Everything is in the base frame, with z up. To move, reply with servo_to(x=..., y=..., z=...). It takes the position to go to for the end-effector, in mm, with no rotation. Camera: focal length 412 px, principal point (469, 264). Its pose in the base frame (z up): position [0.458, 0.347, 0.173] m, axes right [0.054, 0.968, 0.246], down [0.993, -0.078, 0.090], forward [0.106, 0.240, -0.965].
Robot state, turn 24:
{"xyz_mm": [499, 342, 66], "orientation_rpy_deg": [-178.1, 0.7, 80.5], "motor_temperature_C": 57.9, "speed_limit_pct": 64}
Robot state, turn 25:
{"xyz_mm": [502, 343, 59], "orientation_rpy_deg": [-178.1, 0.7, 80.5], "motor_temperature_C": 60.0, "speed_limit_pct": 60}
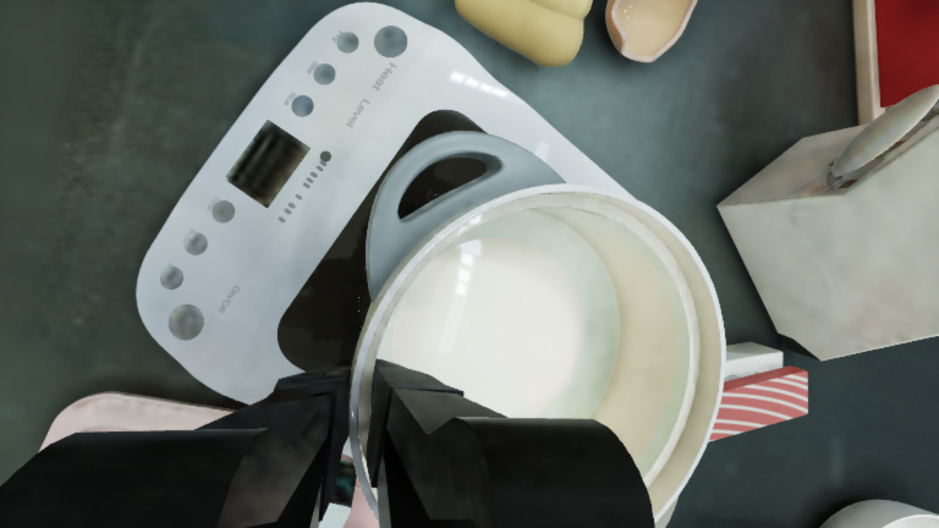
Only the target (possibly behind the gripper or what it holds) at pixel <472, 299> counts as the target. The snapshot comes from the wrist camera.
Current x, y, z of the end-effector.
[502, 343, 59]
